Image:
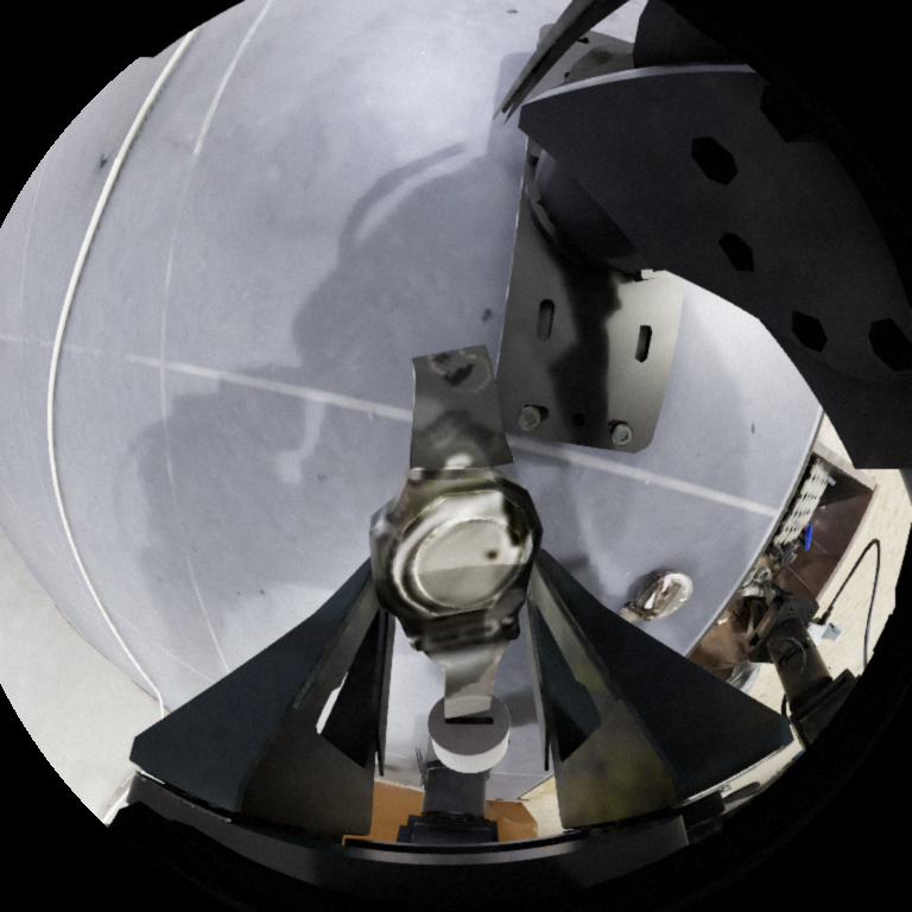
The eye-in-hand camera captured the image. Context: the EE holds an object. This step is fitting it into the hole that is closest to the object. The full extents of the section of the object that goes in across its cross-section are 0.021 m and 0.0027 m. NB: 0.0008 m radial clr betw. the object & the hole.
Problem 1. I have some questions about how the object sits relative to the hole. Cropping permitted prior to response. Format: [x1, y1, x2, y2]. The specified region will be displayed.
[380, 590, 550, 760]
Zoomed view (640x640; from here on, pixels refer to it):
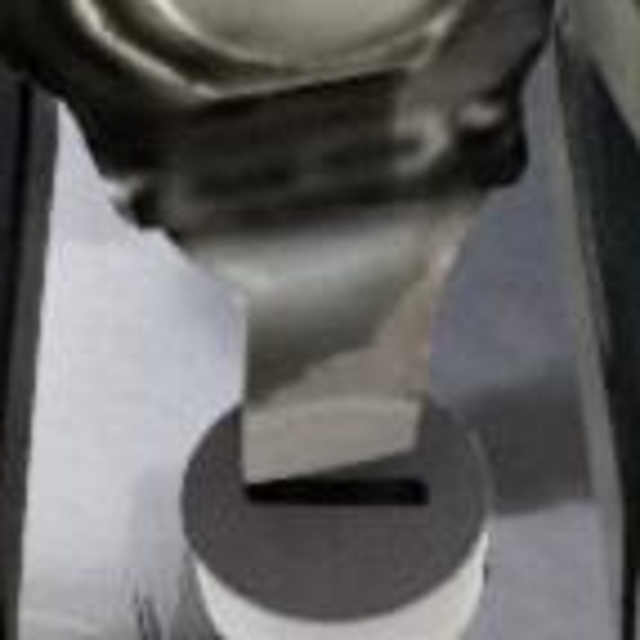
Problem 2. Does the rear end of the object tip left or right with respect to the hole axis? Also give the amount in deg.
Right, 0.3 degrees
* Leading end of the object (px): (330, 463)
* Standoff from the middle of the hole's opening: 7.3 mm
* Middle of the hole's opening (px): (335, 491)
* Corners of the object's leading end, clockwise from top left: (244, 474), (410, 436), (415, 449), (247, 488)
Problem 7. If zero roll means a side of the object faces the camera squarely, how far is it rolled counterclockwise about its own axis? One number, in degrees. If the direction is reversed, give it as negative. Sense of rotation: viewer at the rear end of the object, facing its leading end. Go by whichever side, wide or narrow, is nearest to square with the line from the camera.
11.2
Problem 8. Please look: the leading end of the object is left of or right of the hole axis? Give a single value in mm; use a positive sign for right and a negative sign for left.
-0.4
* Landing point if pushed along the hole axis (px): (332, 488)
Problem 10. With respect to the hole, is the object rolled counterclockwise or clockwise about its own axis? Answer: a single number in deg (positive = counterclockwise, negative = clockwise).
17.2
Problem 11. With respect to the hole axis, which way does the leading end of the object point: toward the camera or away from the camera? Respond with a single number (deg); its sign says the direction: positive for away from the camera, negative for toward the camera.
0.4
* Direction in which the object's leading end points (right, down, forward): [0.05, 0.93, 0.35]
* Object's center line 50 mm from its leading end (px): (313, 228)
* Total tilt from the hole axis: 0.5 degrees
